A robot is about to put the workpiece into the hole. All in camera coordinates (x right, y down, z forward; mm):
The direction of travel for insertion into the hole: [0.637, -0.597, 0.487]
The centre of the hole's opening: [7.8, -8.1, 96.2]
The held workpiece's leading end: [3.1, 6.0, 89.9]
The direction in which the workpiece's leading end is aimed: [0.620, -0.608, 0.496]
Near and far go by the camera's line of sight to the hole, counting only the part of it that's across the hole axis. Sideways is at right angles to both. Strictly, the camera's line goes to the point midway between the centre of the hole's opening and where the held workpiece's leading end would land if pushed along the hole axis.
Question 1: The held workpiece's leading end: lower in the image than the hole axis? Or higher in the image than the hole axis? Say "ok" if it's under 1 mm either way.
Lower

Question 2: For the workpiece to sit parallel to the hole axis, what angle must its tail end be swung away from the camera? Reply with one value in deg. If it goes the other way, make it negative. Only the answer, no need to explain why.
+1

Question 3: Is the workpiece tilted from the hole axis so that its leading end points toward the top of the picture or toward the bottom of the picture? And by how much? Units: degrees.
1 degree up
